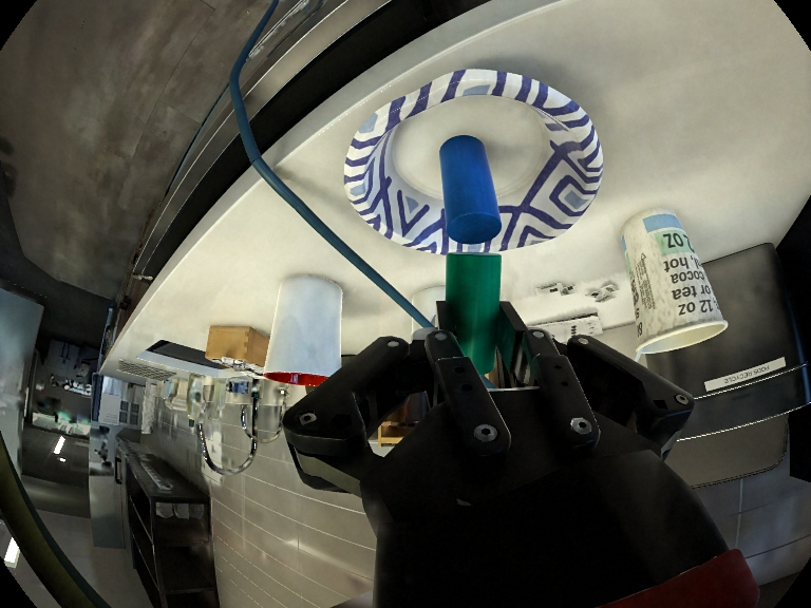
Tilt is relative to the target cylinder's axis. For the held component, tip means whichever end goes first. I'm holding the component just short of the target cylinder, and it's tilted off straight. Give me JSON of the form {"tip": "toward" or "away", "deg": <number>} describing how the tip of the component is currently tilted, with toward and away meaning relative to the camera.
{"tip": "toward", "deg": 33.1}
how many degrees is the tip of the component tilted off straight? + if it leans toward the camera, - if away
+33.1°
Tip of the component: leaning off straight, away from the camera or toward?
Toward
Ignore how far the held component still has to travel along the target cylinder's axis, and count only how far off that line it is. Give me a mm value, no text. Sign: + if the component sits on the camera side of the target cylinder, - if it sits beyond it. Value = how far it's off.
-2
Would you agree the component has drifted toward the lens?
No
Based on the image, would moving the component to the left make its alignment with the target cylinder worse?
Yes
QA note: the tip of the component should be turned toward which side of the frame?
Left
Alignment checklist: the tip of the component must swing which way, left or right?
left
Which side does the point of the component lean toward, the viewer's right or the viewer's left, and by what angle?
The viewer's right, 7.7°
